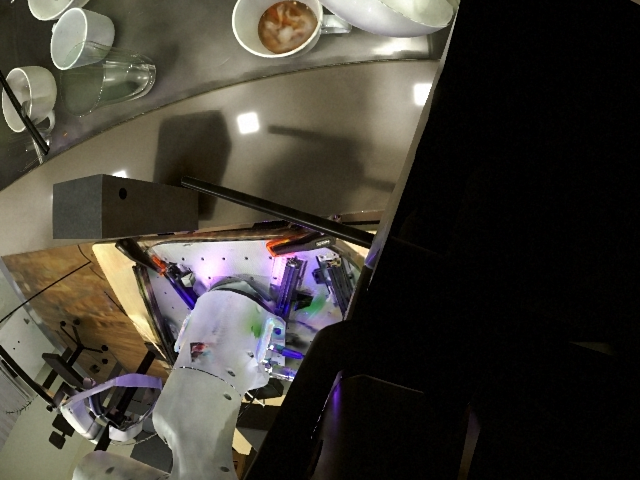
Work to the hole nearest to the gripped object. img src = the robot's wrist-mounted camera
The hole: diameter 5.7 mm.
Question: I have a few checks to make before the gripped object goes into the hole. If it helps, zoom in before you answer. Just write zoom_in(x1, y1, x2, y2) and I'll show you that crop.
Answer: zoom_in(90, 90, 260, 260)
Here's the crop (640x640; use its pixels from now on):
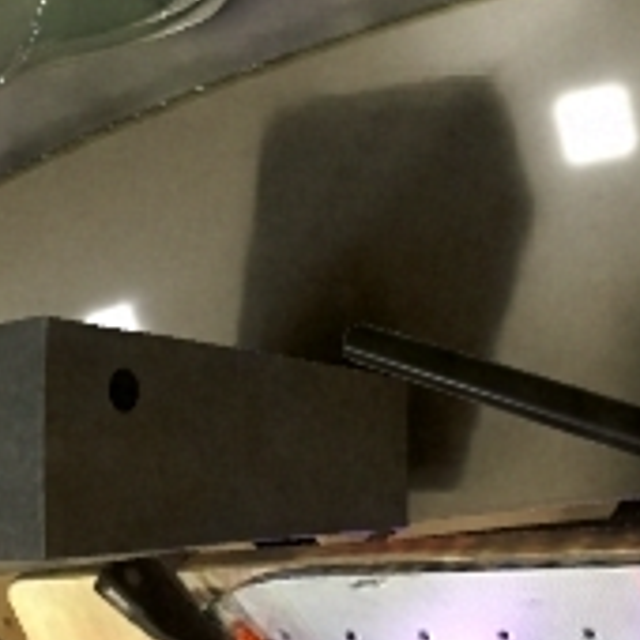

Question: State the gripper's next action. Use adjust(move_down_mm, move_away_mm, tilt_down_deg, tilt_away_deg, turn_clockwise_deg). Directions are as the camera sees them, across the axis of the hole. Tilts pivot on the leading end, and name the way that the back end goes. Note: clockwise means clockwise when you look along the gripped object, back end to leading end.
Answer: adjust(3.1, -6.8, -17, 7, 0)

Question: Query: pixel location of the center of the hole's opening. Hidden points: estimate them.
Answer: [124, 390]

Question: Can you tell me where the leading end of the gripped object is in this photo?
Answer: [351, 340]

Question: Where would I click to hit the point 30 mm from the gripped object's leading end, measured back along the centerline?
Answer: [567, 408]

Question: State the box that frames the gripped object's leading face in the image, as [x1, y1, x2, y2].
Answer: [338, 321, 363, 359]

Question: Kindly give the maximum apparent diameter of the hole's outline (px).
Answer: 46 px

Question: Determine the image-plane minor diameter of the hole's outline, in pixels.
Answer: 30 px

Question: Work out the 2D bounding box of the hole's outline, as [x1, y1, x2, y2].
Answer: [108, 367, 138, 413]

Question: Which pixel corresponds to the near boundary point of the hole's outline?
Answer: [108, 392]

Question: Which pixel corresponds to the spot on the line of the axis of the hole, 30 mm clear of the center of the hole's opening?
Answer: [309, 371]

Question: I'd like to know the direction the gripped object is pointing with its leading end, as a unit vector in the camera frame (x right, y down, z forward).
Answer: [-0.94, -0.32, 0.13]

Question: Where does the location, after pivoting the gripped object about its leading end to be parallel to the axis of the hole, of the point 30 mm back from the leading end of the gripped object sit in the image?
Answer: [588, 321]

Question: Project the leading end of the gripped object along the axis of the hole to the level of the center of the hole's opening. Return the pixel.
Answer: [156, 361]

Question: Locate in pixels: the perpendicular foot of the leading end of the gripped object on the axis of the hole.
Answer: [321, 370]
